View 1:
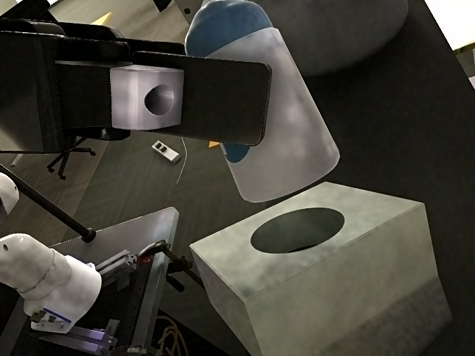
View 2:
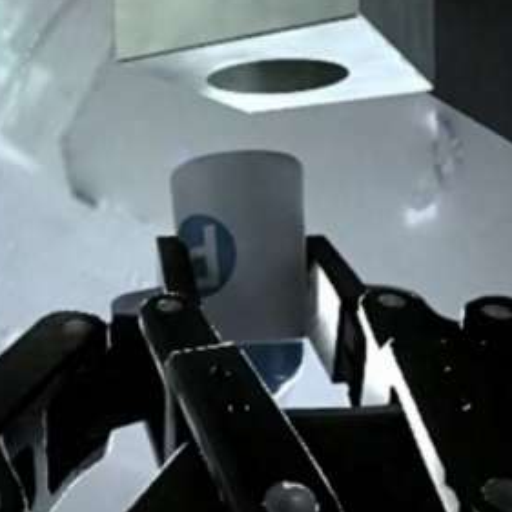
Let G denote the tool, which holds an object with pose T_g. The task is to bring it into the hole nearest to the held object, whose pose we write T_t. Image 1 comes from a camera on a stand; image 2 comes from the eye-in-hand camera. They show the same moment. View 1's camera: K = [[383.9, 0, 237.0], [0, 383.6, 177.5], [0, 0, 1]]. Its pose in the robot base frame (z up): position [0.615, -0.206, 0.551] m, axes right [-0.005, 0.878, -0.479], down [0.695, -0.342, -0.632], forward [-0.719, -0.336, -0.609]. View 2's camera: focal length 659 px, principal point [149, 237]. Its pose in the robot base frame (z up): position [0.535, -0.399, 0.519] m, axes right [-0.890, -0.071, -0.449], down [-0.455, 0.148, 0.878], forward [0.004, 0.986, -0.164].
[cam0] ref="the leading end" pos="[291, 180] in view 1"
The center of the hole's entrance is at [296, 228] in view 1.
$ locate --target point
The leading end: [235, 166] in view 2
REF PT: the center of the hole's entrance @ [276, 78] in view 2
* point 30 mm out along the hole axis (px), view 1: [274, 153]
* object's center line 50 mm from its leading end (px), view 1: [226, 36]
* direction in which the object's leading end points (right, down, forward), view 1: [0.43, 0.89, 0.18]
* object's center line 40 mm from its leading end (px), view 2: [245, 320]
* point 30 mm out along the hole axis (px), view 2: [277, 196]
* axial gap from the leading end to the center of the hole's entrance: 21.9 mm
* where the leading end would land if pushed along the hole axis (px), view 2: [234, 82]
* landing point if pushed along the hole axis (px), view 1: [308, 238]

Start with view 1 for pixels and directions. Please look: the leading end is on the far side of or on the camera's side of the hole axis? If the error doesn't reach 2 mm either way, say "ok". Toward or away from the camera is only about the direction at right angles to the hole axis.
camera's side

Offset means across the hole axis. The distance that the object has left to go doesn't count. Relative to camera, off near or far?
Near

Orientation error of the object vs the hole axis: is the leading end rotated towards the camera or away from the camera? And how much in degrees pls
towards, 3°

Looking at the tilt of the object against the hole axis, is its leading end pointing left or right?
right

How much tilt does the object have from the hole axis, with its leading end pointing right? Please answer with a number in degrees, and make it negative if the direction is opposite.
8

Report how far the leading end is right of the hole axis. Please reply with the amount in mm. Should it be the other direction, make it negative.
3.2

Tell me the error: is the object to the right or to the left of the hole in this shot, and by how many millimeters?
To the right, 3.2 millimeters

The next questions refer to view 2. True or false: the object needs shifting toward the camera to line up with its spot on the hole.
True

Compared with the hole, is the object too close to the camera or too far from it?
Too far
